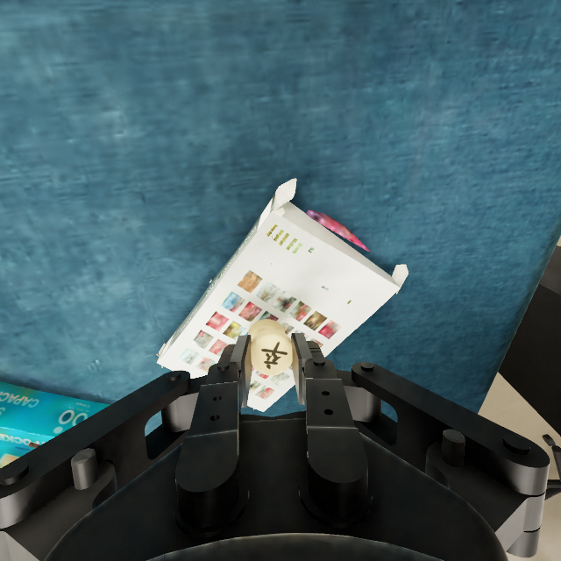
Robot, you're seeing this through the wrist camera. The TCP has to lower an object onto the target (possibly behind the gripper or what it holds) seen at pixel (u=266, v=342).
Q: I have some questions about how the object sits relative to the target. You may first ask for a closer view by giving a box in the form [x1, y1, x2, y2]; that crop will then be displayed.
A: [230, 260, 340, 370]
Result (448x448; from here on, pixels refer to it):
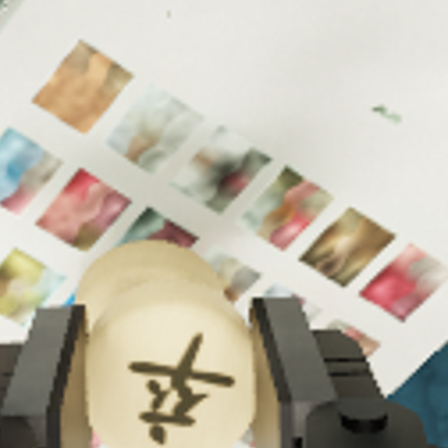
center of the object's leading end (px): (170, 360)
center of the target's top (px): (149, 335)
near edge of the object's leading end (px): (171, 276)
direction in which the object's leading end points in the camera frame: [-0.04, -0.13, 0.99]
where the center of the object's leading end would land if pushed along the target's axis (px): (170, 295)
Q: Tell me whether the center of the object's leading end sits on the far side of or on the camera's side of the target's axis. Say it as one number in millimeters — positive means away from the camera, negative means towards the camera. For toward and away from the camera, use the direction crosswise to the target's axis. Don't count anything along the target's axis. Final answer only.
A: -8
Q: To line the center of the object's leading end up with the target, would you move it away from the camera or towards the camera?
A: away
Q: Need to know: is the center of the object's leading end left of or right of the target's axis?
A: right
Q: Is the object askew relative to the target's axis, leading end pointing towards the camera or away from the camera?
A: away
